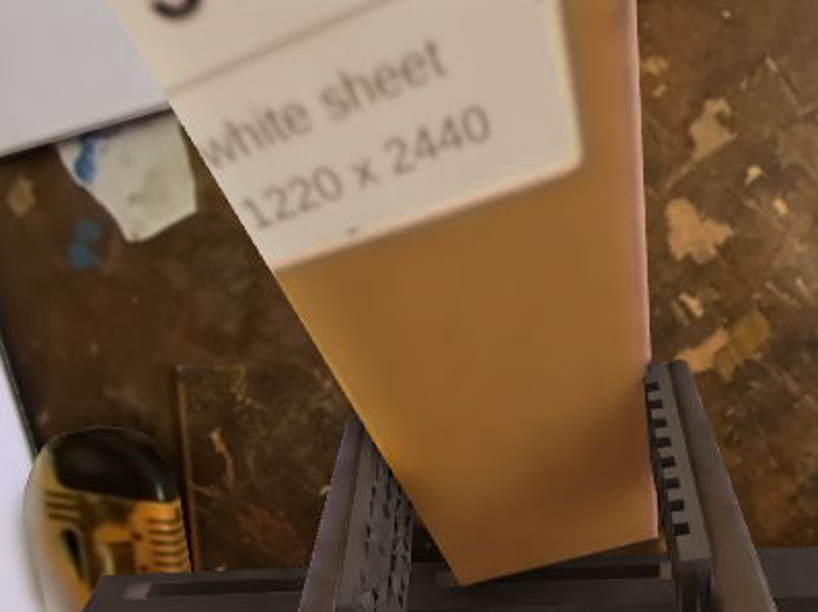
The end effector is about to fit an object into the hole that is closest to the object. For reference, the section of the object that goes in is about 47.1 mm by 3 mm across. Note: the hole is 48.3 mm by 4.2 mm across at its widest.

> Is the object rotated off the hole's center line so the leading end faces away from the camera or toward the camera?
Away

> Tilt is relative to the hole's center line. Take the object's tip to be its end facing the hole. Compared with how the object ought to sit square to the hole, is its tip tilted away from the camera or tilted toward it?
Away from the camera

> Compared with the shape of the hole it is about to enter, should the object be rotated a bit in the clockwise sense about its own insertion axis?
Yes

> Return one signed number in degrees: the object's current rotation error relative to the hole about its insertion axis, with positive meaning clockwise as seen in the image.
-9

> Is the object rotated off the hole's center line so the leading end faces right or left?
Right

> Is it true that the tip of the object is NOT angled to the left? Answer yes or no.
yes

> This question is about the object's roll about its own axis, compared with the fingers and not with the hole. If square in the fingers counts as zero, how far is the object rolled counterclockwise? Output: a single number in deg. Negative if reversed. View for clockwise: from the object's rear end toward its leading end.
8

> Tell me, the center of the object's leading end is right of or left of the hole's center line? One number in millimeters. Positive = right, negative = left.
0.0

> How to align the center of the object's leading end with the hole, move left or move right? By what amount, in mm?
0.0 mm
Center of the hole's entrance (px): (558, 574)
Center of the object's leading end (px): (558, 557)
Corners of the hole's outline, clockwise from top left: (459, 571), (659, 563), (662, 577), (458, 585)
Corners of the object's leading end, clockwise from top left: (461, 576), (654, 527), (658, 538), (462, 587)
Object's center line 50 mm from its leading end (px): (517, 423)
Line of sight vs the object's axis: 29°
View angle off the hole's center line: 40°
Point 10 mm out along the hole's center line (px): (557, 546)
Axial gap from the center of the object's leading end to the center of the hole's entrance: 6.0 mm
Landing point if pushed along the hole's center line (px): (559, 574)
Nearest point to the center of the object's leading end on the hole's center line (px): (558, 557)
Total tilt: 14°
